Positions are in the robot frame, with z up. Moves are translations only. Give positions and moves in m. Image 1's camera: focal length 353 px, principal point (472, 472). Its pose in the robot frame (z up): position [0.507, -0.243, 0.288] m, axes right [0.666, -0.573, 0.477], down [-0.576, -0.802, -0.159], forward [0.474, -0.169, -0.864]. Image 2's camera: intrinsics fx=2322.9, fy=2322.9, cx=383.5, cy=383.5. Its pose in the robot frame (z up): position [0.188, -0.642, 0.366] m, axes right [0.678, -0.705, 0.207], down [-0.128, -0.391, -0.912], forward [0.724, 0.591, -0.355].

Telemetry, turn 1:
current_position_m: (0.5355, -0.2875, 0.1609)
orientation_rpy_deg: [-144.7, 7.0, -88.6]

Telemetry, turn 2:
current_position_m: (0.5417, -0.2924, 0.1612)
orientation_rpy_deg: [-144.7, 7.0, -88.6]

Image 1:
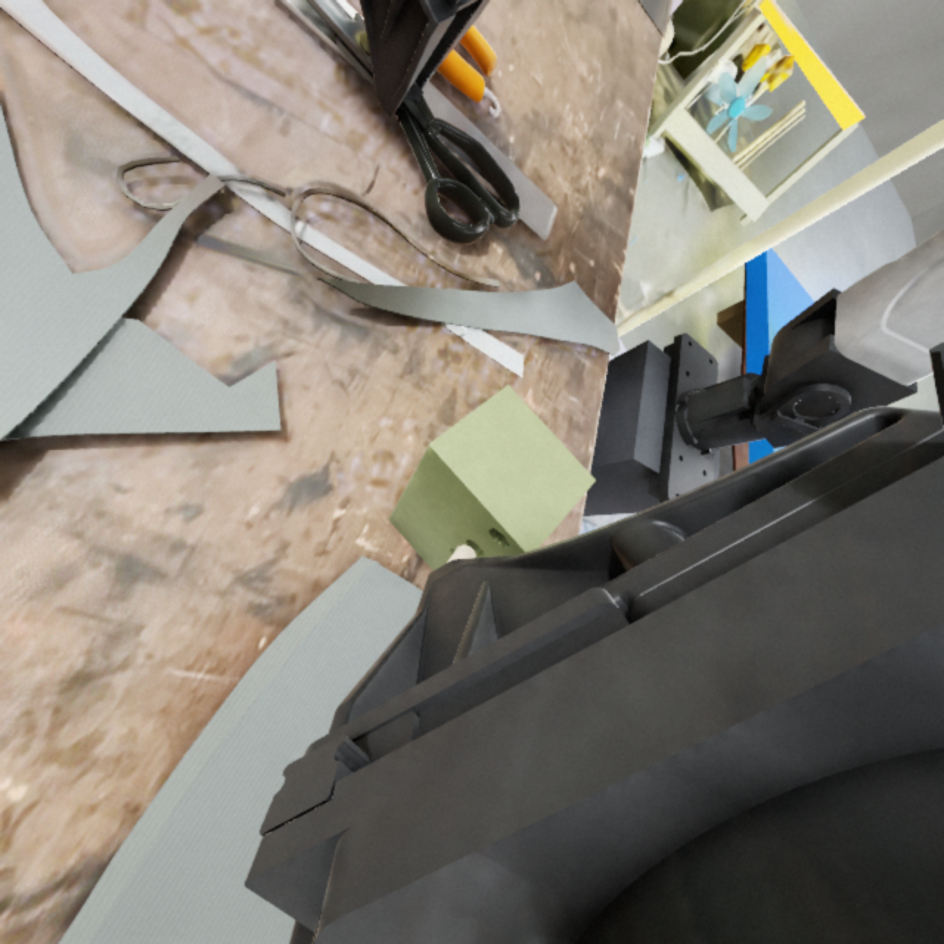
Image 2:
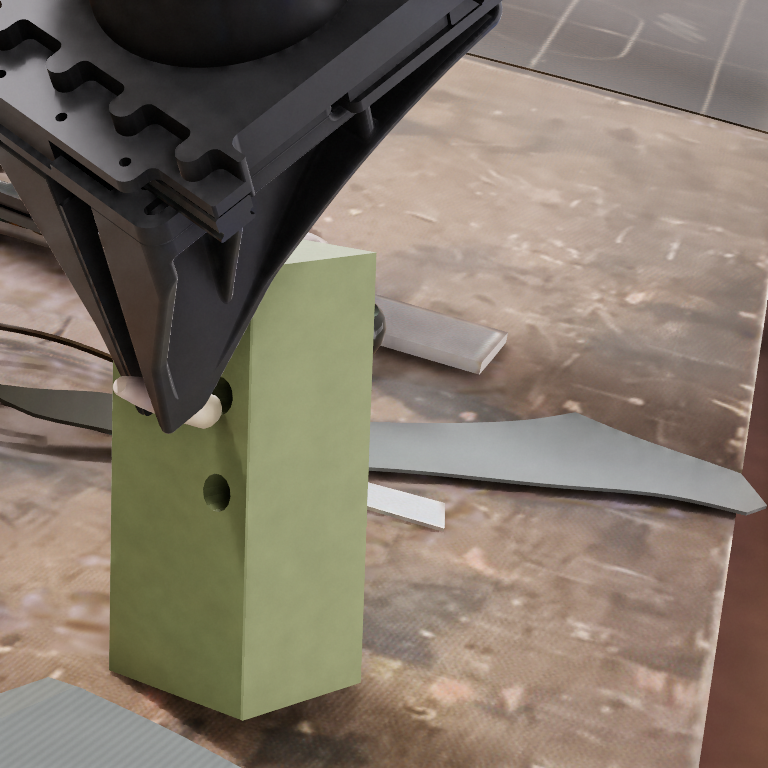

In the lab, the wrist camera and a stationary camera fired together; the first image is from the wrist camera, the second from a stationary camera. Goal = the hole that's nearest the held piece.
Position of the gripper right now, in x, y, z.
(0.5417, -0.2924, 0.1612)
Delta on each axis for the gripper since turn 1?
(0.0062, -0.0049, 0.0003)
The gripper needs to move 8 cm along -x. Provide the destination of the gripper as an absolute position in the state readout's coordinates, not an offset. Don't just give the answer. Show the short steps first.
Now at (0.5417, -0.2924, 0.1612)
Move by (-0.0800, 0.0000, 0.0000)
x: 0.5417 - 0.0800 = 0.4617
y: -0.2924 + 0.0000 = -0.2924
z: 0.1612 + 0.0000 = 0.1612
Answer: (0.4617, -0.2924, 0.1612)
